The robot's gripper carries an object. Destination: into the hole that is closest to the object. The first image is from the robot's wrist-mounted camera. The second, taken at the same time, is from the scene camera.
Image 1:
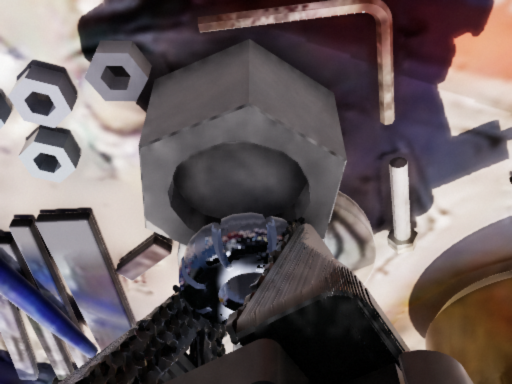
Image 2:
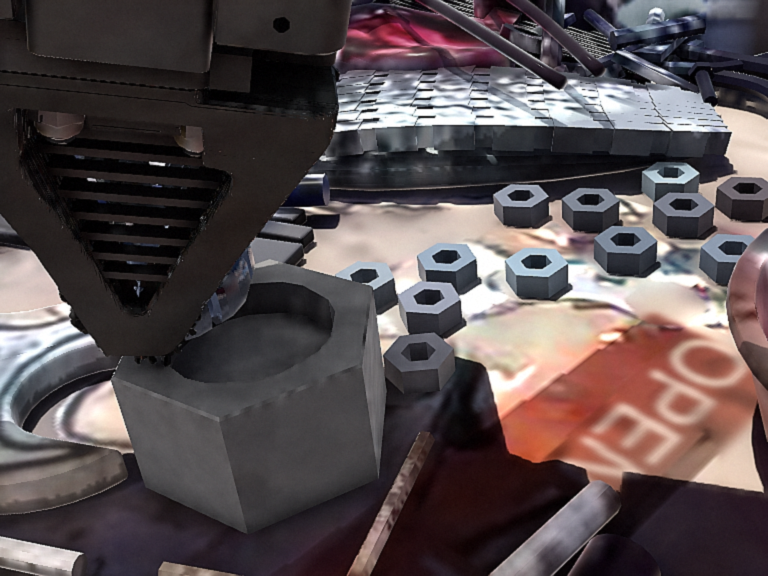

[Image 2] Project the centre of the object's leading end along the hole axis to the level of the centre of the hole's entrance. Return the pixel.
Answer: [180, 316]
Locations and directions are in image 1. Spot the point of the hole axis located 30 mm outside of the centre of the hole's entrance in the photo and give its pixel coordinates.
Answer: [237, 282]
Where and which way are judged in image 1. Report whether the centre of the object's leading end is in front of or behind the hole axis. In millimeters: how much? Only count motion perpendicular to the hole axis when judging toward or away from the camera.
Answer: 18.9 mm behind
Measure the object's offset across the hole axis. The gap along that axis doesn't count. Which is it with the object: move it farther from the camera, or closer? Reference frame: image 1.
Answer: Move it closer to the camera, 18.9 mm.
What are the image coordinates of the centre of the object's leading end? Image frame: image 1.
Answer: [245, 253]
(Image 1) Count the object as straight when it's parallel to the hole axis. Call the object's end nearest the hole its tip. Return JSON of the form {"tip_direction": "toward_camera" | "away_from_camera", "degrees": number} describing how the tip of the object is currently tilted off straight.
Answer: {"tip_direction": "away_from_camera", "degrees": 3}
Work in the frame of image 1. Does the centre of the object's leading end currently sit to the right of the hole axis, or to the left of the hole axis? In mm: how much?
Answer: 1.9 mm right
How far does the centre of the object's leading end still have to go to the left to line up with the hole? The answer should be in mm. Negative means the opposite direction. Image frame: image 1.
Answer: 1.9
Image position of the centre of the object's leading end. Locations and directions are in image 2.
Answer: [175, 298]
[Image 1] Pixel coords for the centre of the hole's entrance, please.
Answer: [239, 197]
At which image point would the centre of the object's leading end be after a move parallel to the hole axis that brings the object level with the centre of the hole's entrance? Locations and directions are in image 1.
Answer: [245, 240]
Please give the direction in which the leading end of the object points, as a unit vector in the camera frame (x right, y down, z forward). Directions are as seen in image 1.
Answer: [-0.11, -0.65, 0.75]
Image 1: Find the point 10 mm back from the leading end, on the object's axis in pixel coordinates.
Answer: [248, 278]
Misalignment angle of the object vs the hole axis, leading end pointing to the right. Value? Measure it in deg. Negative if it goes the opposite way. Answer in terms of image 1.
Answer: -6
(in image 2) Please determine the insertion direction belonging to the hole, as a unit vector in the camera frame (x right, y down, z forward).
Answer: [0.11, 0.84, 0.53]
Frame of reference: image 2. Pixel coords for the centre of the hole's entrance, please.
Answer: [247, 328]
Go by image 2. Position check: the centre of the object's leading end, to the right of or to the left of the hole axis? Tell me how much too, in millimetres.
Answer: 14.5 mm left
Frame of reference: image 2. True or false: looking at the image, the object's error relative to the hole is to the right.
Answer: False
